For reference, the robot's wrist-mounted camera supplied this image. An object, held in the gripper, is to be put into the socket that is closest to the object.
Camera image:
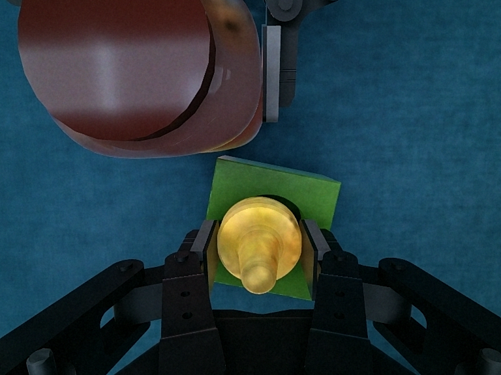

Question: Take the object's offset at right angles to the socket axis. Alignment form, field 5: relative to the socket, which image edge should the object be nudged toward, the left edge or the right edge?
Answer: Right edge

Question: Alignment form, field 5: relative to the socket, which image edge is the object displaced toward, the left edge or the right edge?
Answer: Left edge

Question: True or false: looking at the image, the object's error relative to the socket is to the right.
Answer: False

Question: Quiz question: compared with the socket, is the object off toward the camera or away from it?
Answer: Toward it

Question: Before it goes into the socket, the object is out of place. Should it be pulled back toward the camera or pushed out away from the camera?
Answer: Pushed out

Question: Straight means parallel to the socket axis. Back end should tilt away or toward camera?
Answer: toward

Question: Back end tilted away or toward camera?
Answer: away
